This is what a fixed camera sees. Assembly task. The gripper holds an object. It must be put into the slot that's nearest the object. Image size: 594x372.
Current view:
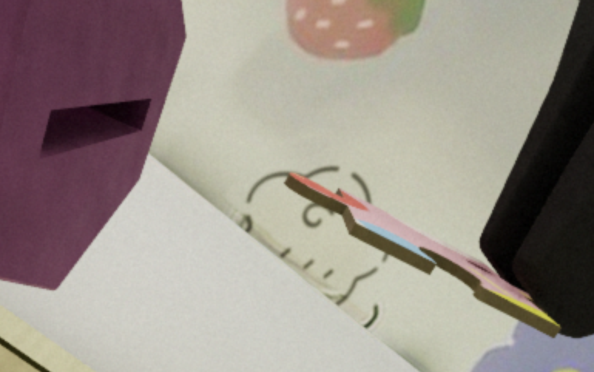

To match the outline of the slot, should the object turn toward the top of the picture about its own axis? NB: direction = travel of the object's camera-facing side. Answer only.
no

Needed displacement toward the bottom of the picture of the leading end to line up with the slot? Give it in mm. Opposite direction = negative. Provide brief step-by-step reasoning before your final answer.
Leading end at x=286, y=177, slot at x=106, y=122
Gap along the axis ≈ 27.8 mm
Pushed straight in, it lands at x=114, y=103
Its miss has a component of 21.3 px toward the top of the picture
Scale that way ≈ 6.78 px/mm
Offset = 21.3 / 6.78 = 3.1 mm
Final answer: +3.1

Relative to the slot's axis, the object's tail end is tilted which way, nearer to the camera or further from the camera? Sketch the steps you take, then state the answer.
Leading end at x=286, y=177
30 mm back along its center line: x=459, y=266
If it were straight, that would be at x=469, y=257
The difference has a component of 4.8 px further from the camera
At about 2.53 px/mm, that's 4.8 / 2.53 = 1.9 mm
Its tail end leans asin(1.9 / 30) = 4° that way, so its leading end points nearer to the camera
Final answer: further

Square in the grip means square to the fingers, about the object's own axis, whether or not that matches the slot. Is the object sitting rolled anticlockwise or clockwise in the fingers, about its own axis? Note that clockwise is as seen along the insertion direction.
anticlockwise

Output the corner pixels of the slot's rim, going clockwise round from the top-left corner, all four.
x=50, y=110, x=151, y=98, x=141, y=130, x=38, y=159

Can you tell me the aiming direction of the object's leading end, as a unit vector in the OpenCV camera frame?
[-0.89, -0.44, -0.09]
